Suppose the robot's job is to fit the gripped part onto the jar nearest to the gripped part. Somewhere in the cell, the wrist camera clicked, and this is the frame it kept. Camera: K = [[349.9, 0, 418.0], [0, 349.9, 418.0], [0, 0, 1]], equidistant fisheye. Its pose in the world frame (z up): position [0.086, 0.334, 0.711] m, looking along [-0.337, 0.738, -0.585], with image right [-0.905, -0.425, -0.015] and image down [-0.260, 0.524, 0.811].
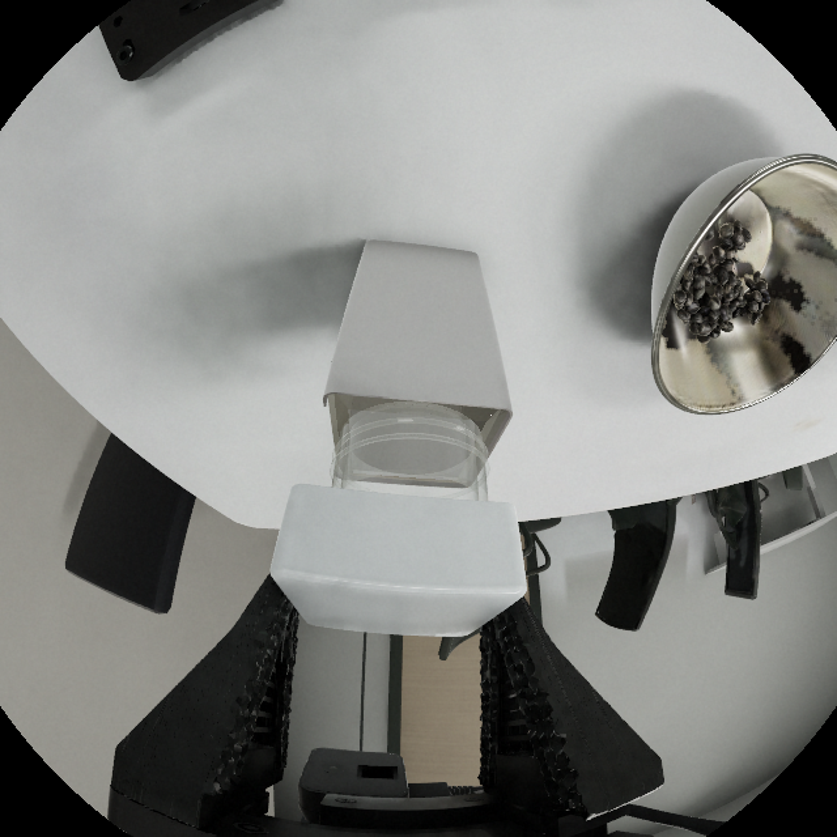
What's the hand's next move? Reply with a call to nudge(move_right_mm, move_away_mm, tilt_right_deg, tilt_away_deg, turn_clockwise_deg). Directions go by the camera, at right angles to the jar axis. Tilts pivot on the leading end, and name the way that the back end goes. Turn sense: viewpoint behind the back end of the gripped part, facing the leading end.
nudge(3.5, 0.0, 1, 9, 0)
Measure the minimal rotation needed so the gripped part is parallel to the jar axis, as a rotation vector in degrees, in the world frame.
[-8, -4, 0]
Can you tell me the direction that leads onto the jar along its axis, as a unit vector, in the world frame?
[0.00, 0.00, -1.00]
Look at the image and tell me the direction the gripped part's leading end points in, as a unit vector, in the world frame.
[-0.07, 0.14, -0.99]
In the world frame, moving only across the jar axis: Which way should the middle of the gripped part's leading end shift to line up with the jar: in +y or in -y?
-y
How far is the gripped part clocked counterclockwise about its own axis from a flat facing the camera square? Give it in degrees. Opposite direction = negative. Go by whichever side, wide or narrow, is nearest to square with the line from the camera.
-3
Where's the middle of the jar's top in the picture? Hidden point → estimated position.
(409, 505)
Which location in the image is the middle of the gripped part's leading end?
(396, 543)
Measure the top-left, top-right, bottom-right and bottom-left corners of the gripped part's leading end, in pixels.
(288, 480), (520, 502), (466, 578), (315, 565)
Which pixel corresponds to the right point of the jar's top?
(486, 506)
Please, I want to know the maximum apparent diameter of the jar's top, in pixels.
157 px
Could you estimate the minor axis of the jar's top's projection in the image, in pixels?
59 px
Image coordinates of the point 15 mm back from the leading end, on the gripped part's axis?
(394, 588)
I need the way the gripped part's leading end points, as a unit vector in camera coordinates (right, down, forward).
[0.02, -0.71, 0.71]
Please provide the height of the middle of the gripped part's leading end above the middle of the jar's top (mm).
13.5 mm
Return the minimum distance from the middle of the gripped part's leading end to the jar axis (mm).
3.5 mm
